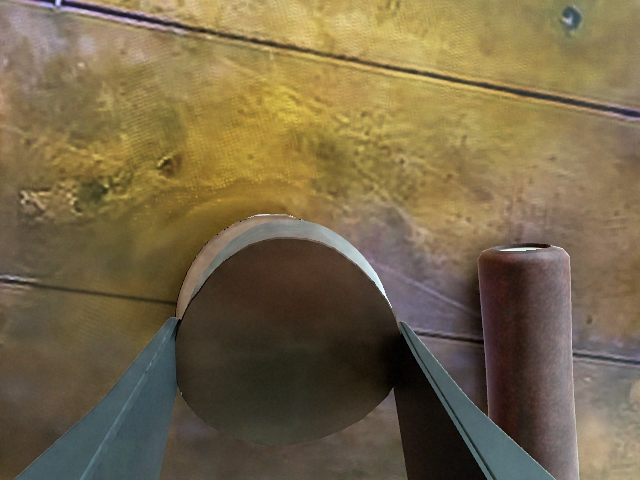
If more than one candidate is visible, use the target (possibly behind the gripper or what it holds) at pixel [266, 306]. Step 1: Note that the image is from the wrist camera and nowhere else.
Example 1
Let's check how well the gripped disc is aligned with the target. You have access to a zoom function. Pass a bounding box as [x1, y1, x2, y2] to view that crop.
[130, 90, 520, 480]
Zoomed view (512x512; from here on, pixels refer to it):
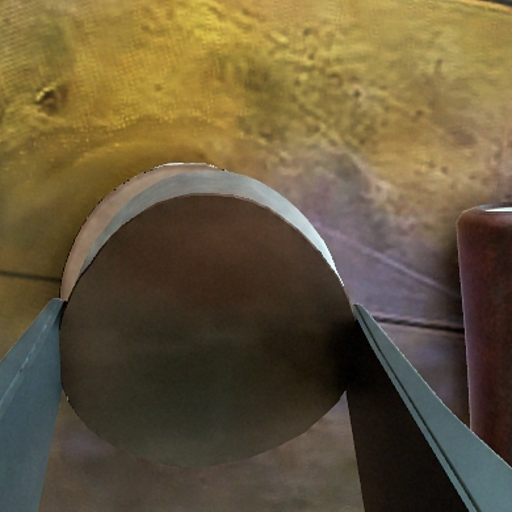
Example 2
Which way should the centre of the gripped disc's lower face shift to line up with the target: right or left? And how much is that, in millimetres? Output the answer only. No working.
Left, 7.0 mm
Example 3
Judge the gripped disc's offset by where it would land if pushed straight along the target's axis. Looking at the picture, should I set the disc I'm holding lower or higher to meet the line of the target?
lower
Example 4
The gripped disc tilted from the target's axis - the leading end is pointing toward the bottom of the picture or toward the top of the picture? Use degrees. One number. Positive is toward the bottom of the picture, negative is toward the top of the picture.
-14.3
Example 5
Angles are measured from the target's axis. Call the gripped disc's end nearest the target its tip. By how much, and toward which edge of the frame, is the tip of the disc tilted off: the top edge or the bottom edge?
14.3° toward the top edge
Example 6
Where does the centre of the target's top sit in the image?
(179, 284)
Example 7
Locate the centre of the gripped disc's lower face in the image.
(206, 301)
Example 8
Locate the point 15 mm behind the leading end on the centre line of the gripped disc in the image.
(206, 336)
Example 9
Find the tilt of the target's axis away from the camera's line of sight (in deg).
13.7°
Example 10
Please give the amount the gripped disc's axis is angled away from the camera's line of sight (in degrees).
29.6°
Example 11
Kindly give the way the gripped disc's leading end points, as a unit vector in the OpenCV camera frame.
[-0.07, -0.33, 0.94]
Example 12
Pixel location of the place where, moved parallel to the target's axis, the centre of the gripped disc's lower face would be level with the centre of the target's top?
(204, 280)
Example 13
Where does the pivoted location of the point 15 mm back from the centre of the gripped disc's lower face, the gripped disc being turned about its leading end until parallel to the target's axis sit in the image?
(207, 319)
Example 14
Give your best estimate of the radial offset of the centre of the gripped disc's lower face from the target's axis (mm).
7.0 mm
